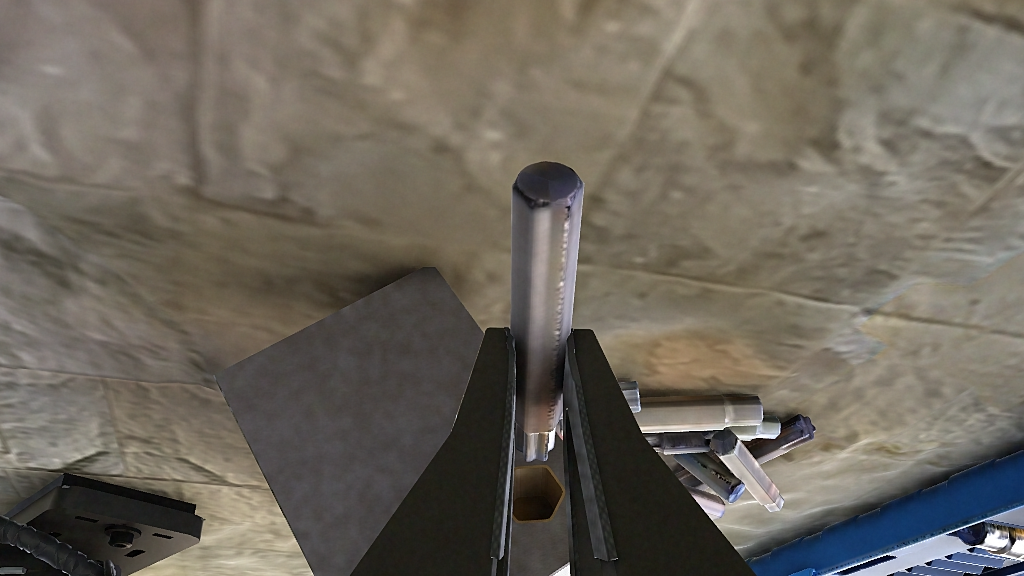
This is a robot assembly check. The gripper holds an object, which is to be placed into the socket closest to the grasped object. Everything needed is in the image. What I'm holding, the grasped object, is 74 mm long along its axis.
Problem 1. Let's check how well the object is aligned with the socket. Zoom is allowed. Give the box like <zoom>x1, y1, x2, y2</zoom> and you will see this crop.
<zoom>430, 320, 660, 550</zoom>
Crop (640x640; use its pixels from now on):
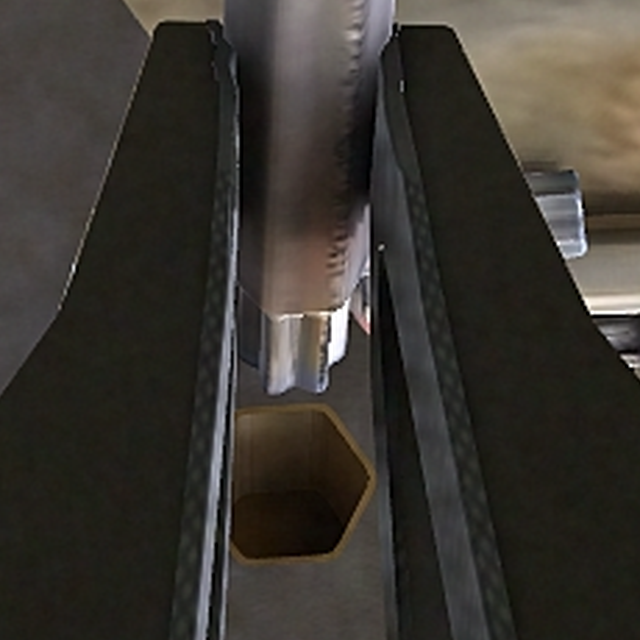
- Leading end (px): (291, 356)
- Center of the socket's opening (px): (284, 483)
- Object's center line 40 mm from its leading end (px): (308, 22)
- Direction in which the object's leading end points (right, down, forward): [-0.01, 0.68, 0.73]
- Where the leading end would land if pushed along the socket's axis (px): (287, 484)
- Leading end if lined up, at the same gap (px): (288, 355)

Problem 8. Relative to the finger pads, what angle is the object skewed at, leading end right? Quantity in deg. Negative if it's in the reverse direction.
0

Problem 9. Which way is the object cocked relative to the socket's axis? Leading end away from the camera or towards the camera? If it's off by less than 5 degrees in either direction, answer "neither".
Towards

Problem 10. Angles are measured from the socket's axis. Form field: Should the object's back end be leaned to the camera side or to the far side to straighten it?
The back end should be leaned 9° to the camera side.

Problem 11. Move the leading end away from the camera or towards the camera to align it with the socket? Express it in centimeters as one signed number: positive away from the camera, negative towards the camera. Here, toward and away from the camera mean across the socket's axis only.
0.01

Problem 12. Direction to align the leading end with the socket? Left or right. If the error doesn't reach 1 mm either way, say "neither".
neither
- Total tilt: 9 degrees
